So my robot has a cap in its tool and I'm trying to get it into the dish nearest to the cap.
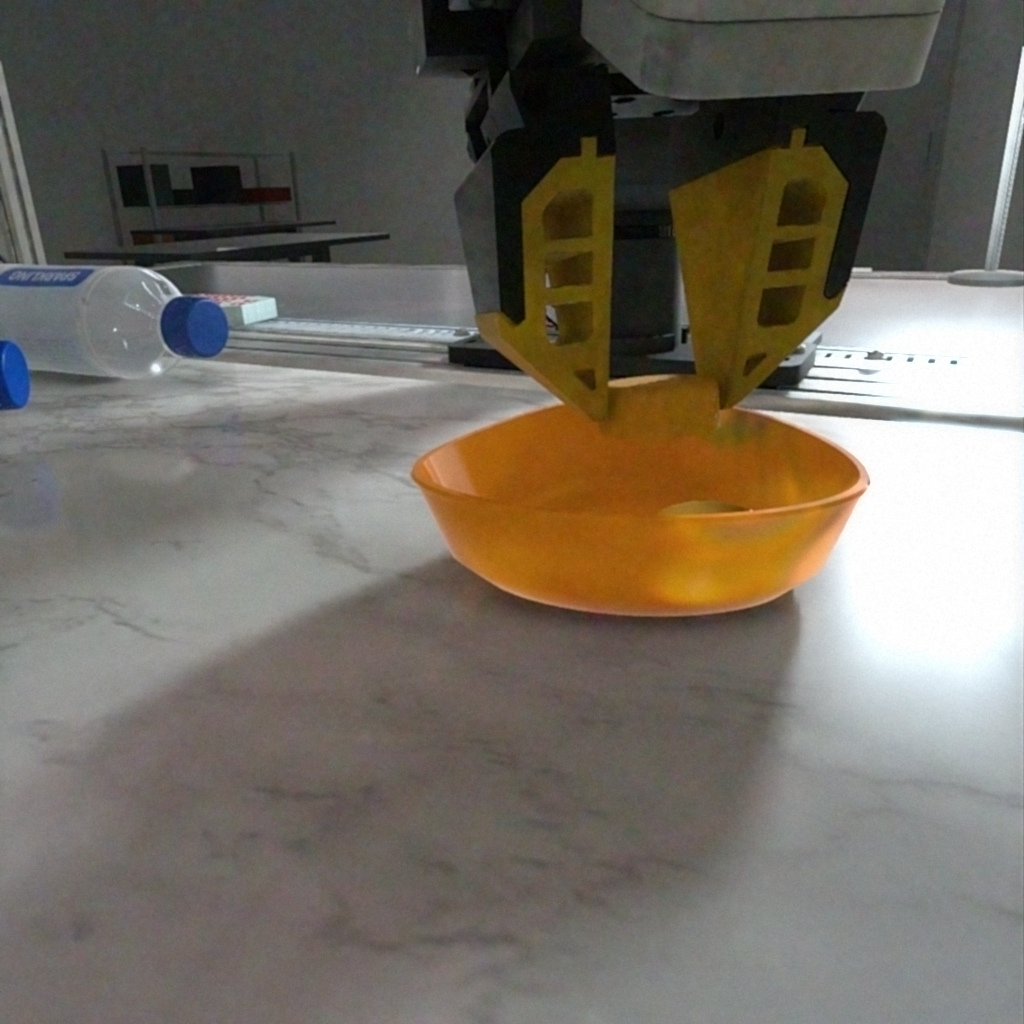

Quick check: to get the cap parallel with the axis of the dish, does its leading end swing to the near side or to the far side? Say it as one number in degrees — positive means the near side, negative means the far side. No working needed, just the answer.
-7.0

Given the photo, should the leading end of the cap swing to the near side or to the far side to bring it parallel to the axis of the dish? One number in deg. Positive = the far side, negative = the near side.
7.0

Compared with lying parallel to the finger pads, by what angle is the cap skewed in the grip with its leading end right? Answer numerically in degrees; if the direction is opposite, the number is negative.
0.1

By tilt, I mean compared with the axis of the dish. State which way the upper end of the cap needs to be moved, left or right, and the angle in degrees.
Right, 4.3 degrees

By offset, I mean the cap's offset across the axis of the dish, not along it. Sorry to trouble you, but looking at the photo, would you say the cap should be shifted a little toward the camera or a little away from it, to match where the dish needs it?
away

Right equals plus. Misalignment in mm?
6.1 mm

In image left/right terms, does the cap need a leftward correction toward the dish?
Yes

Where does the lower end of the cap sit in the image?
[658, 429]

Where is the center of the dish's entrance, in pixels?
[633, 448]

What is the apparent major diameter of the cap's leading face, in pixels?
122 px

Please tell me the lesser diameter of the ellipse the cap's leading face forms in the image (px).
19 px

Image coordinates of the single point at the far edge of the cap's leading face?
[658, 420]

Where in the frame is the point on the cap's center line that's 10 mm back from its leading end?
[656, 389]

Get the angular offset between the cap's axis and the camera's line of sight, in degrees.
81.2°

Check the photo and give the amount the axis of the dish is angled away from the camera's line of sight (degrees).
72.9°

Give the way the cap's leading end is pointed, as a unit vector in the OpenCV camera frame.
[0.08, 0.97, 0.24]

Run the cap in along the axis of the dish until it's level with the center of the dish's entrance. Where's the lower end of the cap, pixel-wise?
[657, 454]
